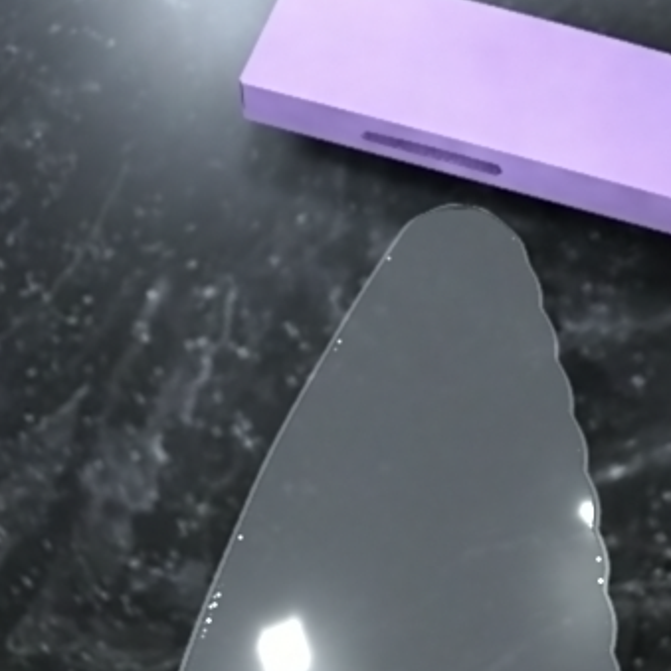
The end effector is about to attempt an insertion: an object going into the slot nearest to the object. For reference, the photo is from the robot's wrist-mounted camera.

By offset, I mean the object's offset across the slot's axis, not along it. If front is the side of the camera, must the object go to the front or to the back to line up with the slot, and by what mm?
To the front, 2.3 mm.

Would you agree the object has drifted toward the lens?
No

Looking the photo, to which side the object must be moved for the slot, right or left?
Left

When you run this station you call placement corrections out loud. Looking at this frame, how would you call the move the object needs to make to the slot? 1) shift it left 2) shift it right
1

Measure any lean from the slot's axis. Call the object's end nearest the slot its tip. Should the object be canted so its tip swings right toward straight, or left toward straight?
Right
